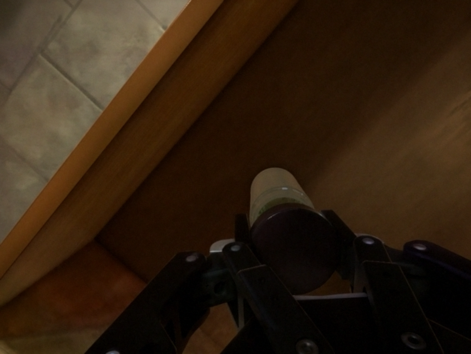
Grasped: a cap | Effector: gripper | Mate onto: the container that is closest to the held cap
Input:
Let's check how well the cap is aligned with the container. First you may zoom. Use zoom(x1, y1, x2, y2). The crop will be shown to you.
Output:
zoom(220, 150, 360, 290)
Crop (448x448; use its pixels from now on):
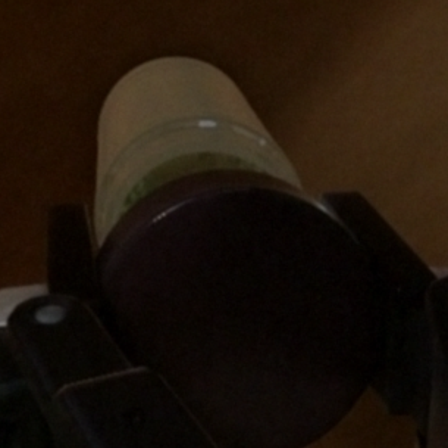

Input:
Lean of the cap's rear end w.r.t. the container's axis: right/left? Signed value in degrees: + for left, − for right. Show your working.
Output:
Leading end at (223, 301)
10 mm back along its center line: (236, 326)
If it were straight, that would be at (230, 328)
The difference has a component of 6.2 px right
At about 6.66 px/mm, that's 6.2 / 6.66 = 0.9 mm
Its rear end leans asin(0.9 / 10) = 5° that way, so its leading end points left
Final answer: -5

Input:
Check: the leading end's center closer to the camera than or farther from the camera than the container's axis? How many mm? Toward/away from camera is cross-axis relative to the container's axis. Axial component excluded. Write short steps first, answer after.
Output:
Leading end at (223, 301), container at (205, 241)
Gap along the axis ≈ 22.3 mm
Pushed straight on, it lands at (209, 250)
Its miss has a component of 10.1 px farther from the camera
Scale that way ≈ 5.14 px/mm
Offset = 10.1 / 5.14 = 2.0 mm
Final answer: farther, 2.0 mm

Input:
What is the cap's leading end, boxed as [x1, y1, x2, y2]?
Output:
[87, 168, 358, 428]

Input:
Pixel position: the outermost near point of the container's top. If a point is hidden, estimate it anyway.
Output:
(179, 143)

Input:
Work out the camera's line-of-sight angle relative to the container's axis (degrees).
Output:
21°

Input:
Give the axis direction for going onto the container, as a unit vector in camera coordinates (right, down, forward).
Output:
[0.07, -0.19, 0.98]

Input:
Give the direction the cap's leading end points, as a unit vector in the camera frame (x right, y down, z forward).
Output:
[-0.02, -0.15, 0.99]
